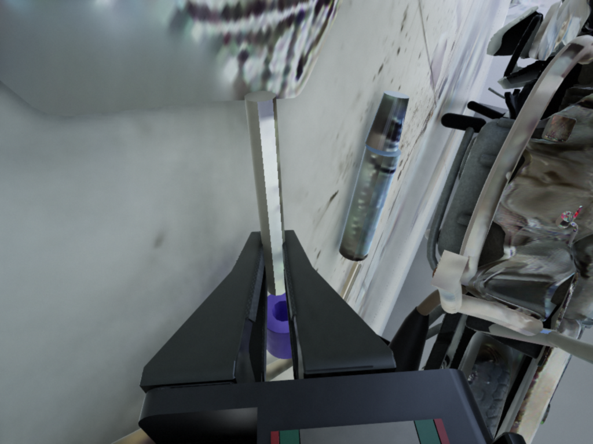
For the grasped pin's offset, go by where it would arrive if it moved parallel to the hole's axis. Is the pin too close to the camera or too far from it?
Too far
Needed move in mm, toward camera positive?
2 mm
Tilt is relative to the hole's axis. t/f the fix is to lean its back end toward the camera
true
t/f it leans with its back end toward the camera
false
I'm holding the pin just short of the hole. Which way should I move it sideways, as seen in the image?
Right.
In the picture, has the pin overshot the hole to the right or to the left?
It has overshot to the left.
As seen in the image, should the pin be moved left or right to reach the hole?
Right
